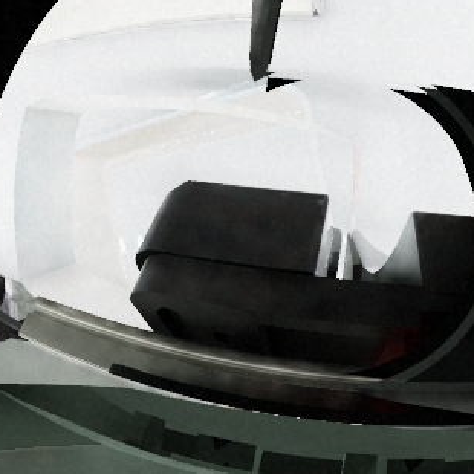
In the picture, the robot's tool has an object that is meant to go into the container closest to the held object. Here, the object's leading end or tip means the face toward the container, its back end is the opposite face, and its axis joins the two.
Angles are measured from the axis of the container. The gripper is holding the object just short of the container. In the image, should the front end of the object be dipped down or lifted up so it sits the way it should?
down
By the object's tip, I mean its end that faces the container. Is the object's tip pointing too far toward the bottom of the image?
No
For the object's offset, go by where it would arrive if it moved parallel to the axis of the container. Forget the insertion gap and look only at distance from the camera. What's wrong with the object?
Too close to the camera.
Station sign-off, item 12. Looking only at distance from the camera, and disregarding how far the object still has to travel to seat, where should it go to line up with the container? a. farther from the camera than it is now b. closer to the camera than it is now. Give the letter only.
a
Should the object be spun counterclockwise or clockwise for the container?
Counterclockwise
